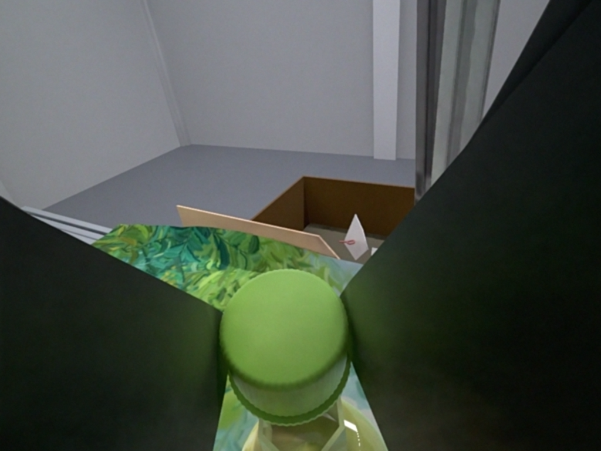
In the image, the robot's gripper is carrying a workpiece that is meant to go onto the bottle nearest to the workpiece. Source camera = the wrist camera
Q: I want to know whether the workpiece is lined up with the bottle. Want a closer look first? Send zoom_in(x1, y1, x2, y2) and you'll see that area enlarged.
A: zoom_in(170, 221, 400, 451)
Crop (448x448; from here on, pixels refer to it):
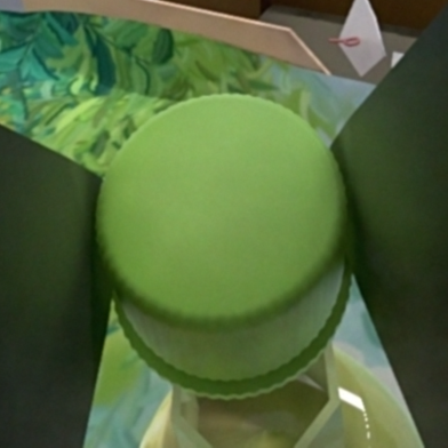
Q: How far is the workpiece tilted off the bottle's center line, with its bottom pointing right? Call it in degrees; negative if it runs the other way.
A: -1
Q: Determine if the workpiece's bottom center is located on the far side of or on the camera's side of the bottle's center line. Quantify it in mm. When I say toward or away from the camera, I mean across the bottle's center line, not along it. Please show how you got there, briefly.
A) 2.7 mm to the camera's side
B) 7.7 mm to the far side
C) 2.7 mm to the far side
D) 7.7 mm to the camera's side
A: Bottom at [232, 263], bottle at [254, 375]
Gap along the axis ≈ 22.7 mm
Pushed straight on, it lands at [251, 358]
Its miss has a component of 17.1 px away from the camera
Scale that way ≈ 6.3 px/mm
Offset = 17.1 / 6.3 = 2.7 mm
Answer: C
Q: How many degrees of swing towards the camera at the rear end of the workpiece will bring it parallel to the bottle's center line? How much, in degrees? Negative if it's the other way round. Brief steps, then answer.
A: If it were straight, the workpiece would be seen about 39° from end-on
It's seen about 23° from end-on
Its rear end leans 39 - 23 = 16° towards the camera, so its bottom points away from the camera
Answer: -16
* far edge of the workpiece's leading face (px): [211, 160]
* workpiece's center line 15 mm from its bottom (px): [223, 212]
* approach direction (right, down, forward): [0.12, 0.85, 0.51]
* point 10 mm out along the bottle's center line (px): [246, 336]
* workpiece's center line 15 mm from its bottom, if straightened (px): [216, 185]
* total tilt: 16°
